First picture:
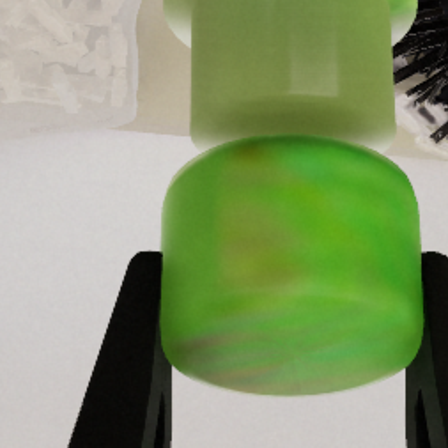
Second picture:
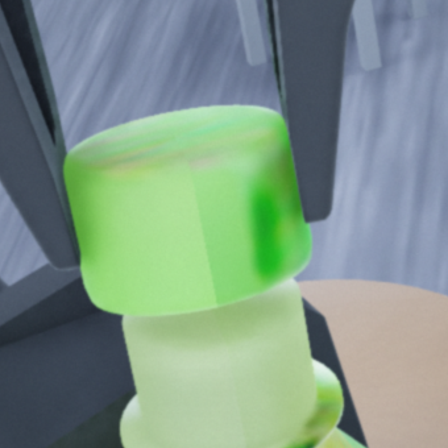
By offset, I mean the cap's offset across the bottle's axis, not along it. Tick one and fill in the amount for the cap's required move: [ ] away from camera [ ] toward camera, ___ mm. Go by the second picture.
Away from camera, 4 mm
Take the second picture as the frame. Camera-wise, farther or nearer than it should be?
Nearer
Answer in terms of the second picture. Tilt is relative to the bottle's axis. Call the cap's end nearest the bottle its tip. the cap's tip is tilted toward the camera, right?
yes
